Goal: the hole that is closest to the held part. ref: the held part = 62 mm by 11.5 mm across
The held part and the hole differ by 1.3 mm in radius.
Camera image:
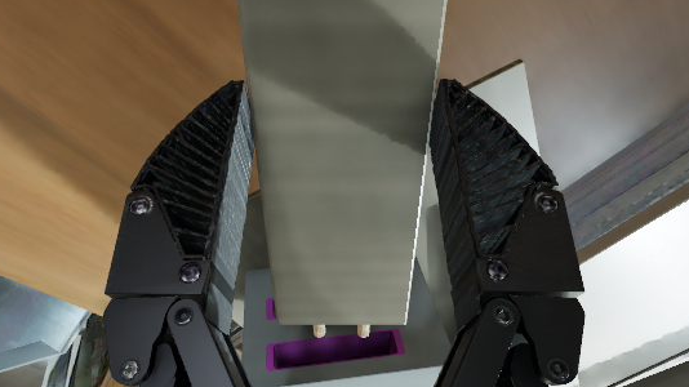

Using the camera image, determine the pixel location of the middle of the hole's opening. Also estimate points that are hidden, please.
(335, 349)
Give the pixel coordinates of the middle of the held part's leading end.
(341, 333)
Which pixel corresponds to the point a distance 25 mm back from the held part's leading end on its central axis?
(341, 297)
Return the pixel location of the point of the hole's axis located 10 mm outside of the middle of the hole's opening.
(334, 338)
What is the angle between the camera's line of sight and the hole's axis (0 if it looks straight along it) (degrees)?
31.8
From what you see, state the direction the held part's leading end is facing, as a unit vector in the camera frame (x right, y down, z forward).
[0.01, 0.84, 0.55]
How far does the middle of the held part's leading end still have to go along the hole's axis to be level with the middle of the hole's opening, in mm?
13.4 mm
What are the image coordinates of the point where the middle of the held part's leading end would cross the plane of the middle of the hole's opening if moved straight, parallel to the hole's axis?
(341, 348)
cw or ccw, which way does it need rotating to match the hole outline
ccw
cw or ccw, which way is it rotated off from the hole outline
cw
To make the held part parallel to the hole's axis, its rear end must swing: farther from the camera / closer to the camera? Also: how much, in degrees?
7.0 deg closer
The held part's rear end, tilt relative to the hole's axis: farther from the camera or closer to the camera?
Farther
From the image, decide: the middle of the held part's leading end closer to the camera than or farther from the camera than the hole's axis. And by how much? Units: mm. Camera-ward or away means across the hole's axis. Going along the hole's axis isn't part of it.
0.3 mm farther
